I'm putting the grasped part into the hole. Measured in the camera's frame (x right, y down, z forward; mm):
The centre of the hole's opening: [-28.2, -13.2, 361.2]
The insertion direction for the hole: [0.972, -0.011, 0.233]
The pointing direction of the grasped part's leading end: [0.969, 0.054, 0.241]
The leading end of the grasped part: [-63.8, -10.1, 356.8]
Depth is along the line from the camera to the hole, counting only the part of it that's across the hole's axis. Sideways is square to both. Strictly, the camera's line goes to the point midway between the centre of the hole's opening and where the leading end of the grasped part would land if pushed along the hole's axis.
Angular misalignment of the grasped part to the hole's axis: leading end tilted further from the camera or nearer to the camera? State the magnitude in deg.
0 degrees
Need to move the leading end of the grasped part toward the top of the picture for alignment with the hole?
yes
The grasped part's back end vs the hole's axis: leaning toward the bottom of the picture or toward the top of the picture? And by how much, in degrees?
4 degrees up
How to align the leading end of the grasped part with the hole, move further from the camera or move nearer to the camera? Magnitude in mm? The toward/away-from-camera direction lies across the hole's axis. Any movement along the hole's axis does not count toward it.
4 mm nearer
